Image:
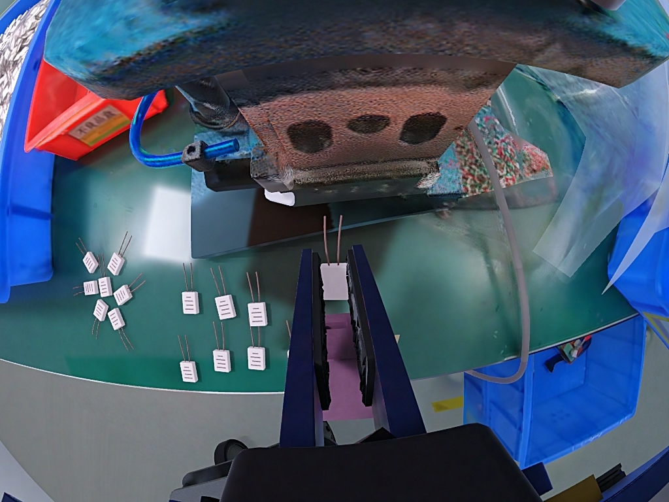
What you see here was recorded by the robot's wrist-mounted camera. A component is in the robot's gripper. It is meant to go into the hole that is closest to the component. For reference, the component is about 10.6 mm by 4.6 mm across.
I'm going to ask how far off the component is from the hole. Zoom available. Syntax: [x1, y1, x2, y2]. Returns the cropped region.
[210, 180, 410, 380]
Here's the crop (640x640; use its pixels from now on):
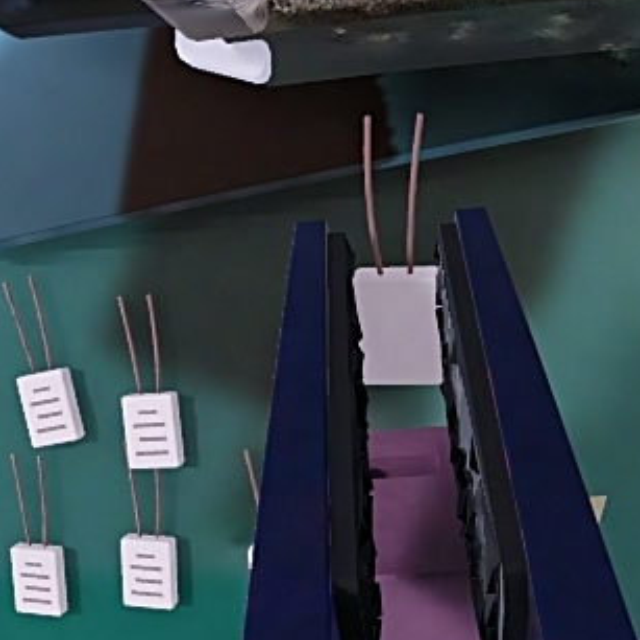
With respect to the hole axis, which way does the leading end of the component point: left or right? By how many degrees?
Left, 1°
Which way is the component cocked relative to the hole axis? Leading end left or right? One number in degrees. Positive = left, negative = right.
+1
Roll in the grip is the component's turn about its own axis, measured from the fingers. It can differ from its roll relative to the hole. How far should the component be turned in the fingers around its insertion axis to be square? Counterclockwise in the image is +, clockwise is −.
10°
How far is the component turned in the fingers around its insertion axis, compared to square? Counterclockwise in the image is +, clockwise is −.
-10°
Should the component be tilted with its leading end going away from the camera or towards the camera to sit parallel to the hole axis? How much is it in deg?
Towards, 1°
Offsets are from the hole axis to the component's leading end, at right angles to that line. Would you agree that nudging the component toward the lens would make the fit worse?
Yes
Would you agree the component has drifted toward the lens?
Yes
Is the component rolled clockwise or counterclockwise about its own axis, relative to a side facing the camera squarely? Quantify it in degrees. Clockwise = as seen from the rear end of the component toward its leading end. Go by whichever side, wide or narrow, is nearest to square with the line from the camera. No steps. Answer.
Clockwise, 9°
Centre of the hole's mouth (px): (399, 466)
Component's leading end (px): (404, 377)
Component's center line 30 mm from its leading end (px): (386, 151)
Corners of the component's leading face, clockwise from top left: (366, 368), (446, 368), (443, 386), (360, 386)
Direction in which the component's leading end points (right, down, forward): [0.07, 0.93, 0.35]
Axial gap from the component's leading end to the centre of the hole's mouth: 16.6 mm
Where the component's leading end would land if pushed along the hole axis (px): (413, 484)
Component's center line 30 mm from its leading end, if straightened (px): (383, 149)
